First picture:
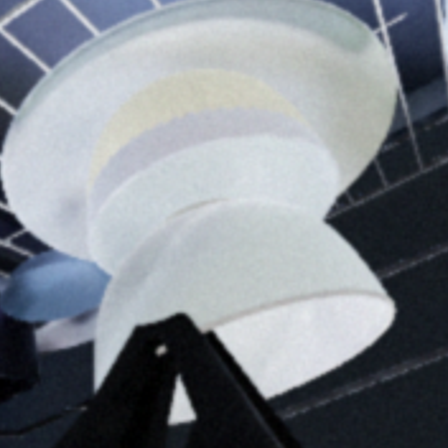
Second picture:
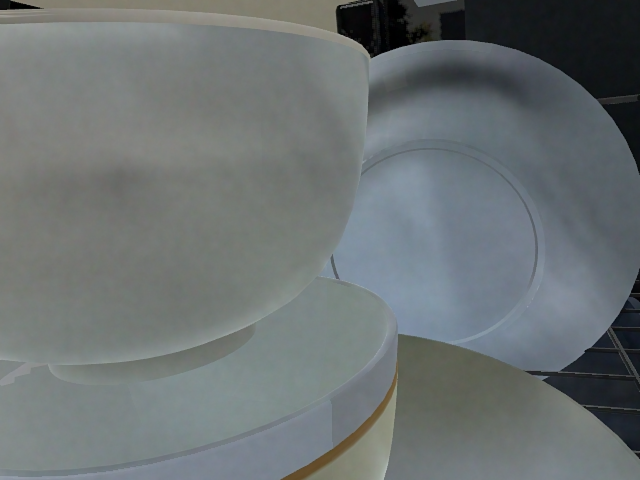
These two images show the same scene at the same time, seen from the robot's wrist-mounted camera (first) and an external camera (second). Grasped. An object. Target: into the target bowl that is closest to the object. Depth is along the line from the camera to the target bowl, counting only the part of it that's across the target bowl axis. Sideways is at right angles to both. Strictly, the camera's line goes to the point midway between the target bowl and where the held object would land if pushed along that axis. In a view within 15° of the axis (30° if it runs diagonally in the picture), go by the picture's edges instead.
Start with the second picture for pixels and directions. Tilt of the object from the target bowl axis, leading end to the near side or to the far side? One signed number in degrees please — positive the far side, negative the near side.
-1
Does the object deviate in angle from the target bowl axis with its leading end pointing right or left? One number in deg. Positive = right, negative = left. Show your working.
Leading end at (158, 338)
50 mm back along its center line: (127, 136)
If it were straight, that would be at (122, 136)
The difference has a component of 5.5 px right
At about 4.59 px/mm, that's 5.5 / 4.59 = 1.2 mm
Its rear end leans asin(1.2 / 50) = 1° that way, so its leading end points left
Answer: -1
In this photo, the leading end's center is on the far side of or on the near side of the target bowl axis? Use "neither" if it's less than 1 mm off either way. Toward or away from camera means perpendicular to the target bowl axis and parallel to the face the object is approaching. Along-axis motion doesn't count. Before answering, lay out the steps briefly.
The second picture: leading end at (158, 338), target bowl at (180, 335)
The first picture: leading end at (204, 231), target bowl at (218, 221)
Let g be the gap along the axis, d the offset away from the second picture's camera, and s the offset to the right in the second picture
s ≈ -5.5 mm
In the second picture it looks 0.3 mm out along the axis: 0.94 g + 0.35 d + 0.01 s = 0.3
In the first picture it looks 2.4 mm out along the axis: 0.87 g - 0.42 d + 0.28 s = 2.4
Solving: g = 2.2 mm, d = -4.9 mm
Answer: near side
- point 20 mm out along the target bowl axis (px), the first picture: (231, 260)
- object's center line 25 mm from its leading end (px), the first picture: (221, 281)
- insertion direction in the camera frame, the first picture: [-0.26, -0.78, 0.57]
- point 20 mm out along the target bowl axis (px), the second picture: (168, 262)
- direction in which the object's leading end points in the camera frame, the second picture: [0.09, 0.98, 0.18]
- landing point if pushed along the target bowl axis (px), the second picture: (160, 346)
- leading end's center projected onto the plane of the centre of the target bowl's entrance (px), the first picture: (203, 227)
